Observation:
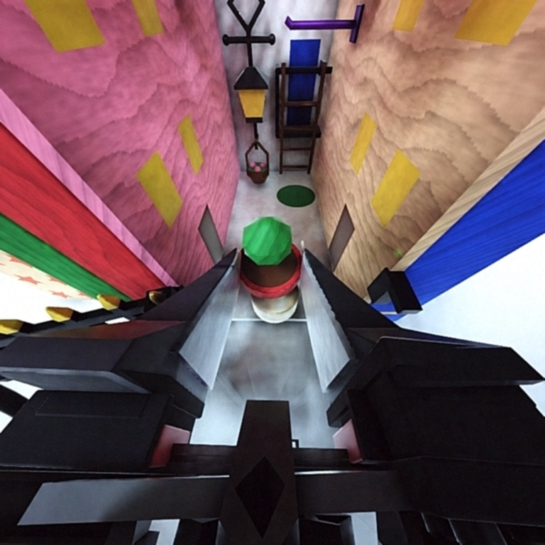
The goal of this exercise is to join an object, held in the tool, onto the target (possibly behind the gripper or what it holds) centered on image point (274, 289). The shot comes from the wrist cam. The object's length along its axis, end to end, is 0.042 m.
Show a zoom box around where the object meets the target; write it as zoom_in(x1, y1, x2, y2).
zoom_in(220, 170, 380, 330)
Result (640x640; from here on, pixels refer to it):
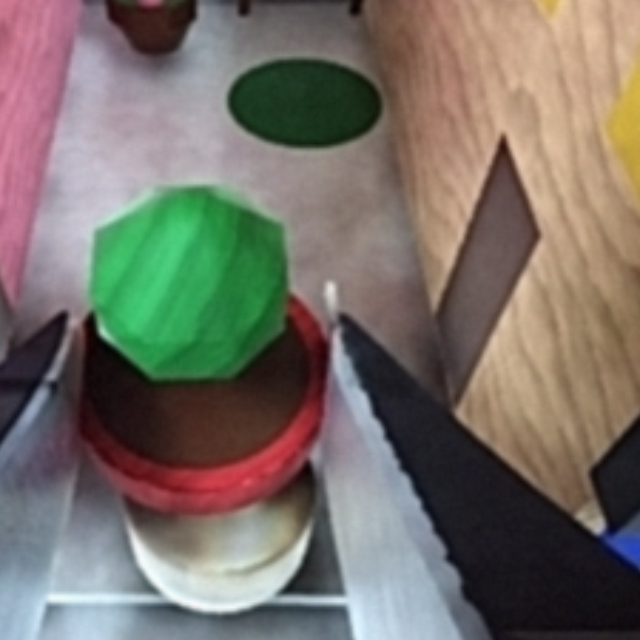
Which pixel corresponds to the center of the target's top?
(219, 478)
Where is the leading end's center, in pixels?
(200, 398)
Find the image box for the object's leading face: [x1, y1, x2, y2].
[78, 298, 323, 516]
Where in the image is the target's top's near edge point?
(221, 571)
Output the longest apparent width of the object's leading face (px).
245 px
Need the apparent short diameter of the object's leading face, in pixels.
216 px
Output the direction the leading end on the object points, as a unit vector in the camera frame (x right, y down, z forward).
[0.03, 0.45, 0.89]
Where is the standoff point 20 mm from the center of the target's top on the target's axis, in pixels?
(219, 403)
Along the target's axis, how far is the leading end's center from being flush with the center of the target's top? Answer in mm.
5 mm
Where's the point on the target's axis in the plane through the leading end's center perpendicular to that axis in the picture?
(219, 462)
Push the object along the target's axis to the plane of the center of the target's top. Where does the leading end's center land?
(201, 416)
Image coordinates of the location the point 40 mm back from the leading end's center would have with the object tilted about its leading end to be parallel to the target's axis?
(192, 187)
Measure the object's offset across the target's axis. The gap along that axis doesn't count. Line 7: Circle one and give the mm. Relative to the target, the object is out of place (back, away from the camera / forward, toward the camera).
Back, away from the camera, 11 mm
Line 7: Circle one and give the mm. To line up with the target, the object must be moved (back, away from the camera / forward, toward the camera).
Forward, toward the camera, 11 mm
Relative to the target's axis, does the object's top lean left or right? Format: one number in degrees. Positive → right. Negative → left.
-1.1
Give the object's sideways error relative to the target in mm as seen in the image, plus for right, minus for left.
-3 mm
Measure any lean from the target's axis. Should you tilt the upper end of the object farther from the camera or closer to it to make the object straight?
farther
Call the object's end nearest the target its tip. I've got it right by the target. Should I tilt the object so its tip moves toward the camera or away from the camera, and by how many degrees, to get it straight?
Tip toward the camera, 7.5°
